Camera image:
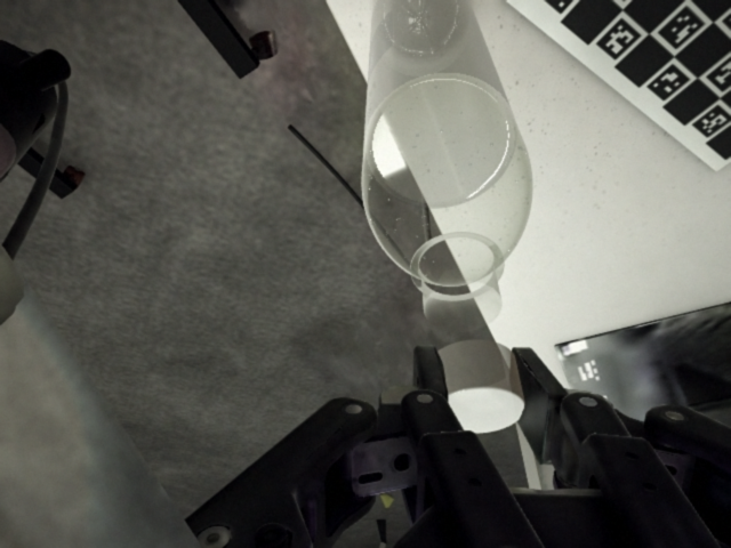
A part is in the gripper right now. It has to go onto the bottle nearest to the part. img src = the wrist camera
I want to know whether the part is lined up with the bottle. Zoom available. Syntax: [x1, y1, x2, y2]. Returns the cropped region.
[300, 140, 590, 430]
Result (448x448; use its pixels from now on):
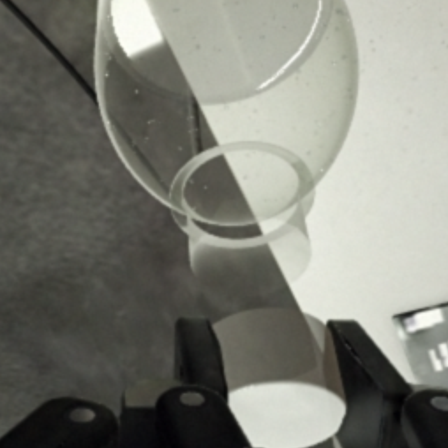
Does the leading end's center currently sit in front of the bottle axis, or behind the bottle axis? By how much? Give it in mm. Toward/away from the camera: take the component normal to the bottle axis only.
behind, 19.6 mm
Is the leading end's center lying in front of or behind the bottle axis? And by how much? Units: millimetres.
behind, 19.6 mm
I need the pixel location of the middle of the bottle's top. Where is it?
(242, 201)
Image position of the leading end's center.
(264, 347)
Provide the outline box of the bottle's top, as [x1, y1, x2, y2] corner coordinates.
[169, 146, 315, 249]
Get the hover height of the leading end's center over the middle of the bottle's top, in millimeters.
26.9 mm
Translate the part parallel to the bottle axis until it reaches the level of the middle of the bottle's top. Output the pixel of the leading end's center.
(251, 256)
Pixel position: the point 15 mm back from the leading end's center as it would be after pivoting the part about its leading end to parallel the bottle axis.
(273, 408)
